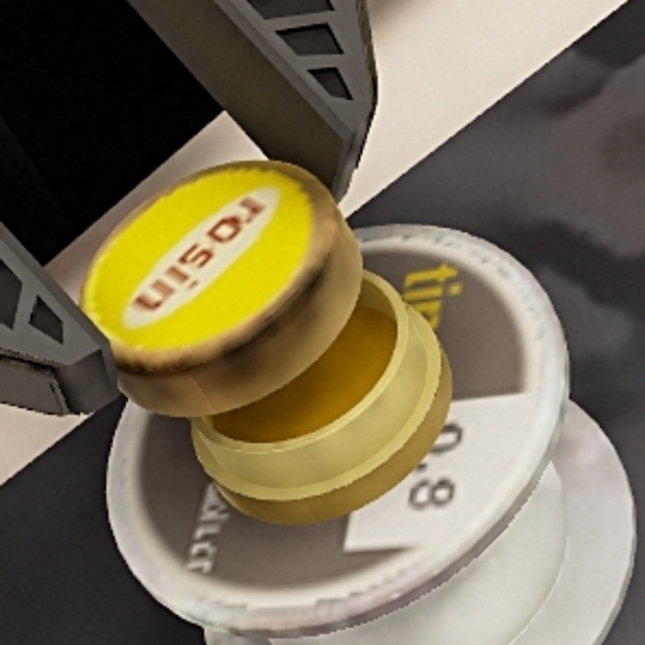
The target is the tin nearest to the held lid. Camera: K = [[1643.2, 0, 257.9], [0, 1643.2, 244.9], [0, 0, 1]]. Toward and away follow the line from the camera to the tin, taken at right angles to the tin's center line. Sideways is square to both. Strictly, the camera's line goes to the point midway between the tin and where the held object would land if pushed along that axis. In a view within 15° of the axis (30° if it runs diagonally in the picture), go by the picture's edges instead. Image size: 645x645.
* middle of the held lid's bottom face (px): [232, 305]
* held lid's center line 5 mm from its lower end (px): [212, 274]
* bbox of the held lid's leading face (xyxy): [108, 203, 361, 416]
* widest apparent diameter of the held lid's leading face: 280 px
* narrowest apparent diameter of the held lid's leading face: 178 px
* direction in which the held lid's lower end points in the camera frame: [0.40, 0.67, 0.62]
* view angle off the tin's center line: 48 degrees
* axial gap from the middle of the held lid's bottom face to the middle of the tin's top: 0.009 m
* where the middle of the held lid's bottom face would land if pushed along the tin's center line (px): [263, 357]
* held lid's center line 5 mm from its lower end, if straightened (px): [213, 273]
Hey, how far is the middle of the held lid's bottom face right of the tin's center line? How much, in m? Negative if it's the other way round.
-0.003
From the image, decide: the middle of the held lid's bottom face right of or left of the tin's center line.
left
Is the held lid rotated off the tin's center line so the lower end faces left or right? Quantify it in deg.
right, 1 degree
